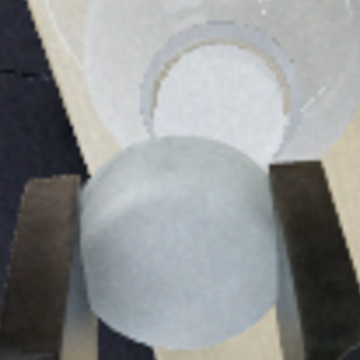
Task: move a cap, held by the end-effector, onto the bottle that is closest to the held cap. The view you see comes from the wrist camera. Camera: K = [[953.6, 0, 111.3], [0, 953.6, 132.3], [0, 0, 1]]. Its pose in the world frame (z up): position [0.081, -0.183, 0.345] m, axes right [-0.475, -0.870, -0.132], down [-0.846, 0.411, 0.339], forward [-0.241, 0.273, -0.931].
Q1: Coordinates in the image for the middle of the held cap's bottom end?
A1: [179, 221]
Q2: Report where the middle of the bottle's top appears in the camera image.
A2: [218, 122]
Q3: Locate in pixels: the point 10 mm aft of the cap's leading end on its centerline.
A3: [180, 267]
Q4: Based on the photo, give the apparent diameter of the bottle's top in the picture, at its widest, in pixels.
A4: 132
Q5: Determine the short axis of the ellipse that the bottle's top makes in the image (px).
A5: 123
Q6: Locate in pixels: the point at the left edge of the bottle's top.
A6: [153, 114]
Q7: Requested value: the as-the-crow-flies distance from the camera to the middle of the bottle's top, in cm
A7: 16.3 cm
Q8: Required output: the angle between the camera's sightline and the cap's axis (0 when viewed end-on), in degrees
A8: 36
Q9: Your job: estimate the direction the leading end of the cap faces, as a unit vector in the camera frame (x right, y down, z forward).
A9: [0.04, -0.51, 0.86]
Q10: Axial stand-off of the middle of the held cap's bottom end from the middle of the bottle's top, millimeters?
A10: 34.2 mm
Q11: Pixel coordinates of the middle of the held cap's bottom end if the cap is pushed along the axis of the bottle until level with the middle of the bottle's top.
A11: [192, 136]
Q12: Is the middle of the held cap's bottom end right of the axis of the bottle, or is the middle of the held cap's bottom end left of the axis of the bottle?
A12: Left
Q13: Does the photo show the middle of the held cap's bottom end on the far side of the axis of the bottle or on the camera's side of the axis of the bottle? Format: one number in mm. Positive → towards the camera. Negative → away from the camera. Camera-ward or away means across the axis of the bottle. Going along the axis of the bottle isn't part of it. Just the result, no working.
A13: -3.1
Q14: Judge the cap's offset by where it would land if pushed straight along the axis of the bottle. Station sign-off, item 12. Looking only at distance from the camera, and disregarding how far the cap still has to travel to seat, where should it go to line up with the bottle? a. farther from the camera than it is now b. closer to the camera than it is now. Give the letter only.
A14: b
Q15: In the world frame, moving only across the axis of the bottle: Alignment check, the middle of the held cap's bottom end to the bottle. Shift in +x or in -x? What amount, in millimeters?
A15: 0.3 mm +x
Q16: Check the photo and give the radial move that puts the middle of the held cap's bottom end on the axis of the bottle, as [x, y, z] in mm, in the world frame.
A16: [0.3, -5.2, 0.0]
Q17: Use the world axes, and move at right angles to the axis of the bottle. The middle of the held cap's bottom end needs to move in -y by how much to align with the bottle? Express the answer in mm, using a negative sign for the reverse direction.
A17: 5.2
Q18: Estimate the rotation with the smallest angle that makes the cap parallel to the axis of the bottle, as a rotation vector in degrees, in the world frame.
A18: [1, 12, 0]
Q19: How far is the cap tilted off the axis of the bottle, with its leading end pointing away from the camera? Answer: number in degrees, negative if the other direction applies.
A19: -11
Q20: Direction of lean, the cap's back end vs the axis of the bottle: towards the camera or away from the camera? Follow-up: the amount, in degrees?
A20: 11° away
